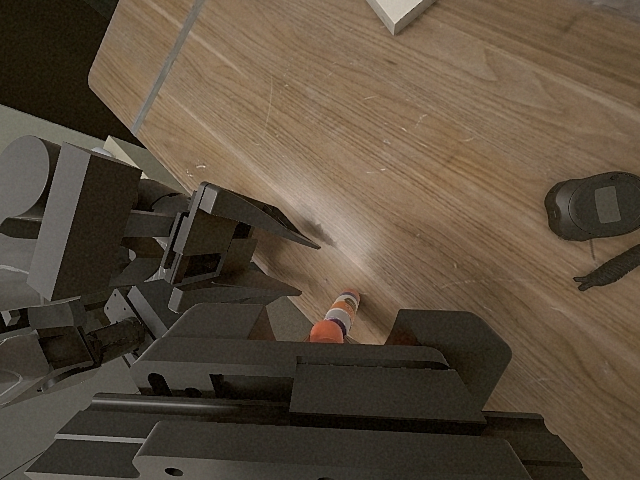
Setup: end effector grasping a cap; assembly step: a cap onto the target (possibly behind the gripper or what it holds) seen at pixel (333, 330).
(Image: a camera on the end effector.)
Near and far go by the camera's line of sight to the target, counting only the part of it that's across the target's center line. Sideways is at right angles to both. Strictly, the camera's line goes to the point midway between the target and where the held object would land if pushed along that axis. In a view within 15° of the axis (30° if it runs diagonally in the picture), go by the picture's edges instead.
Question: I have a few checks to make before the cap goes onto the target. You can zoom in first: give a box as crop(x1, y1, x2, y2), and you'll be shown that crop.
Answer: crop(260, 280, 360, 380)
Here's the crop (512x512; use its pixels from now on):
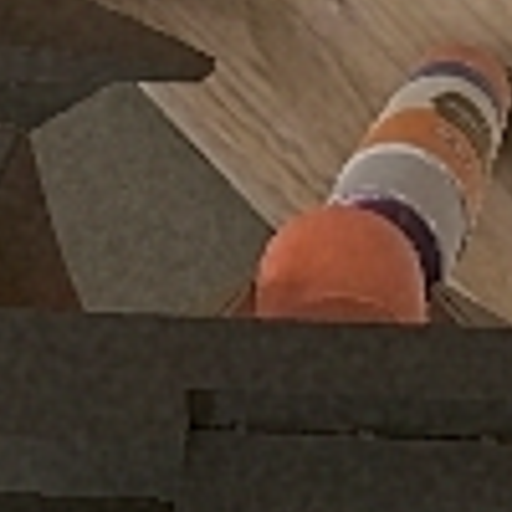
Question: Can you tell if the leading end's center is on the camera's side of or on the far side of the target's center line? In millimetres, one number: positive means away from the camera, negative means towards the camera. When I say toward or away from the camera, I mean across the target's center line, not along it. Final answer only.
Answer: +2.0
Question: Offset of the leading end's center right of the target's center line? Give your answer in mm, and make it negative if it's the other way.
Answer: -3.5
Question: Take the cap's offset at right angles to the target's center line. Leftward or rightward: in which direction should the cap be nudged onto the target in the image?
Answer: Rightward
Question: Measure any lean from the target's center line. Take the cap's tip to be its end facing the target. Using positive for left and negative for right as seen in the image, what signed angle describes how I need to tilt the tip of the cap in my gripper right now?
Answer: -16°
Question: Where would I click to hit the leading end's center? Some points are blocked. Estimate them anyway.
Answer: [340, 283]
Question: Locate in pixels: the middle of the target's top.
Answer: [376, 260]
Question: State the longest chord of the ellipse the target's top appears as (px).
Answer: 151
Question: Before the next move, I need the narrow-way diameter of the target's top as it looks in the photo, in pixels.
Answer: 128
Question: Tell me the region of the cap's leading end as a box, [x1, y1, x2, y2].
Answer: [258, 204, 422, 361]
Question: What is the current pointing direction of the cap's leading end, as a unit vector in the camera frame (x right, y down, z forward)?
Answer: [0.03, -0.09, 1.00]
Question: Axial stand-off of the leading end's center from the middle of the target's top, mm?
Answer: 9.0 mm
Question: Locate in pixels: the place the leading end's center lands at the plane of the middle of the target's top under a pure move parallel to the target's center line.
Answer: [354, 258]
